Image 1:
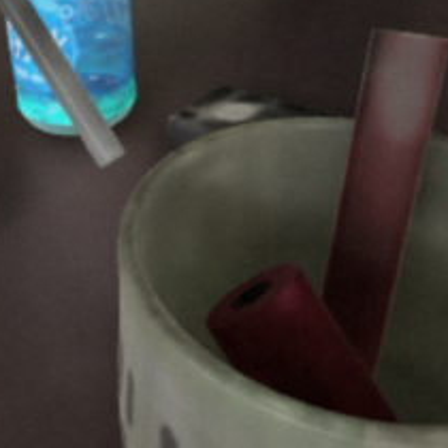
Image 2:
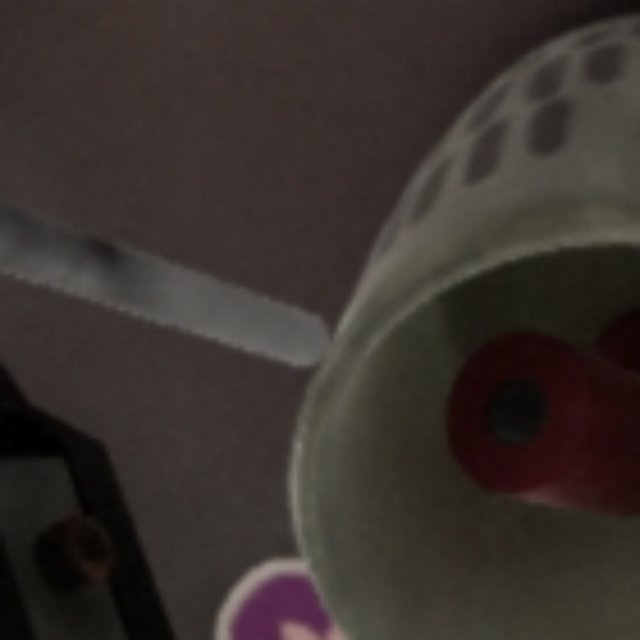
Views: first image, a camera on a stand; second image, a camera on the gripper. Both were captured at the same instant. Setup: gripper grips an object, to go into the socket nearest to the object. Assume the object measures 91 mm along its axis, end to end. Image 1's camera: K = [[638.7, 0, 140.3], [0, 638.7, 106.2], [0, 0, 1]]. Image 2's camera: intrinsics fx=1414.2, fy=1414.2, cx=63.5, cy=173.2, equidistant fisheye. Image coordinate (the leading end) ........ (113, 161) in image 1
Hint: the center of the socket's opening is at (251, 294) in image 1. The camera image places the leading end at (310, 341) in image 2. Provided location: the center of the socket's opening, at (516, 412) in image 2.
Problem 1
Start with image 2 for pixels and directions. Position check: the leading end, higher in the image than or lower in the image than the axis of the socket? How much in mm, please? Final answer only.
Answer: 0.3 mm higher

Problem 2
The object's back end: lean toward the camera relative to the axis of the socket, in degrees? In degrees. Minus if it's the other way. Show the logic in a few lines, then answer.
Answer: Leading end at (310, 341)
50 mm back along its center line: (26, 244)
If it were straight, that would be at (22, 245)
The difference has a component of 3.1 px toward the camera
At about 6.69 px/mm, that's 3.1 / 6.69 = 0.5 mm
Its back end leans asin(0.5 / 50) = 1° that way, so its leading end points away from the camera
Answer: 1

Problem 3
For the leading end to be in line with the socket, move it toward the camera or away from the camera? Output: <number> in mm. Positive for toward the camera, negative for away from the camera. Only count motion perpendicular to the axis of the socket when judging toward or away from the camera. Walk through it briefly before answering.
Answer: Image 2: leading end at (310, 341), socket at (516, 412)
Image 1: leading end at (113, 161), socket at (251, 294)
Let g be the gap along the axis, d the offset away from image 2's camera, and s the offset downward in image 2
s ≈ -0.3 mm
In image 2 it looks 27.1 mm out along the axis: 0.46 g + 0.89 d = 27.1
In image 1 it looks 38.5 mm out along the axis: 0.96 g - 0.03 d - 0.27 s = 38.5
Solving: g = 40.3 mm, d = 9.6 mm
Answer: 9.6

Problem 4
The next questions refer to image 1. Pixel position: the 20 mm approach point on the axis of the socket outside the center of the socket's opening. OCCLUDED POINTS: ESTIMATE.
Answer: (200, 215)

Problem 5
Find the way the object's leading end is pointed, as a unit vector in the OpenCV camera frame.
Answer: [0.53, 0.84, -0.06]

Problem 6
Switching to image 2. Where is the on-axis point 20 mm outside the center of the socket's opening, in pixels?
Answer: (450, 390)

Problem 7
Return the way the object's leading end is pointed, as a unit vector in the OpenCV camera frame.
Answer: [0.68, 0.28, 0.67]

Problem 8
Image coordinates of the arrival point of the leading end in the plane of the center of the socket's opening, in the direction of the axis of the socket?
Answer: (463, 392)

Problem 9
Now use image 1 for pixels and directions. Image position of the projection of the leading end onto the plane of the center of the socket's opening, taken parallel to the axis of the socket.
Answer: (214, 319)

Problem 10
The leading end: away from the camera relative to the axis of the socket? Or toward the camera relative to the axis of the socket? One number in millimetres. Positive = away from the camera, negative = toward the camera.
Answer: -0.4
